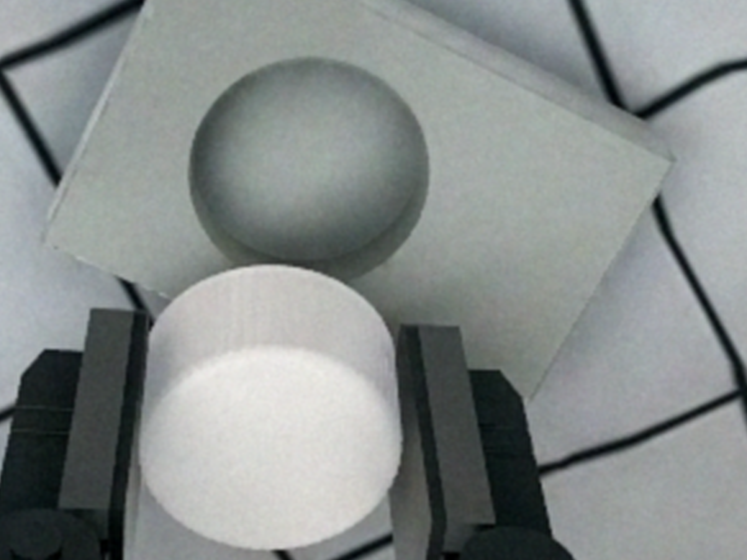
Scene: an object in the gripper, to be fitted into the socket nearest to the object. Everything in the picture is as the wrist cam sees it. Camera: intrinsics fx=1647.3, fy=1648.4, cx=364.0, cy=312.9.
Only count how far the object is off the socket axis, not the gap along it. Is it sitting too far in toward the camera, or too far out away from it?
Too far out away from it
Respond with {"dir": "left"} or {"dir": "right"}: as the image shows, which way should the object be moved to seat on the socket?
{"dir": "right"}
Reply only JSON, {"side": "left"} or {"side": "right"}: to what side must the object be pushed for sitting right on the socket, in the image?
{"side": "right"}
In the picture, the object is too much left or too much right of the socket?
Too much left
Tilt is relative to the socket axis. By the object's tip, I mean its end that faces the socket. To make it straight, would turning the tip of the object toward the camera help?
No
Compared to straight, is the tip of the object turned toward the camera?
Yes
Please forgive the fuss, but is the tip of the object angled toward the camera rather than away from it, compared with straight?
Yes
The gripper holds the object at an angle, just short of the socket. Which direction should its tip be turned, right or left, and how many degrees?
Left, 2 degrees
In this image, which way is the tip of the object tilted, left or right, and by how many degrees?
Right, 2 degrees
